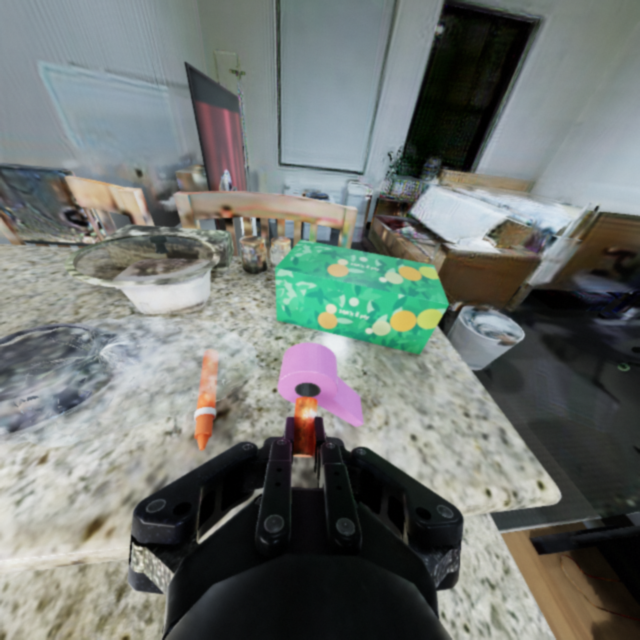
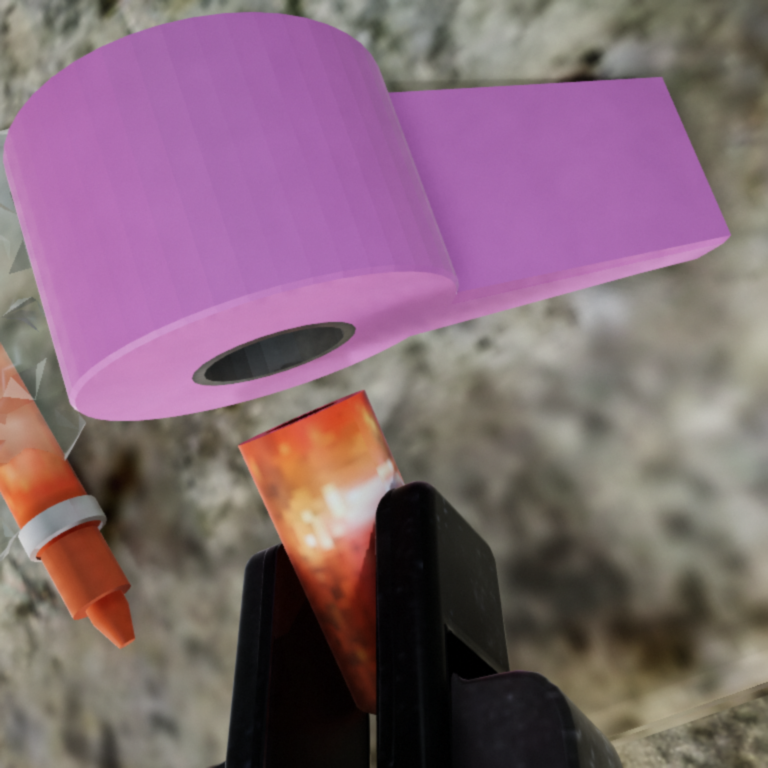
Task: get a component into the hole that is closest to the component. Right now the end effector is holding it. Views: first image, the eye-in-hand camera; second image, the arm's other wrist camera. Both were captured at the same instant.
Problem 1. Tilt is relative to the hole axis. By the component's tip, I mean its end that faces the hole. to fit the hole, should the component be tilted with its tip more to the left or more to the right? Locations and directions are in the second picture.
right
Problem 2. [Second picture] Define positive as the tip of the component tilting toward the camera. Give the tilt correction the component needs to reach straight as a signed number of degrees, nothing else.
-10
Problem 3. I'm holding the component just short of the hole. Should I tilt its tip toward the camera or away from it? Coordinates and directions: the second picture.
Away from the camera.
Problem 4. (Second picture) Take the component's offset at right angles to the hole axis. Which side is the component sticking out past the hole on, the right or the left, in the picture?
right
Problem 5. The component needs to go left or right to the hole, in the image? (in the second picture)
Left
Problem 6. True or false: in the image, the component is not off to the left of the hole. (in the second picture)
True
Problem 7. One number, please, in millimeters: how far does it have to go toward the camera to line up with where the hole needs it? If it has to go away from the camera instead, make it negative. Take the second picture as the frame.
+1.8 mm
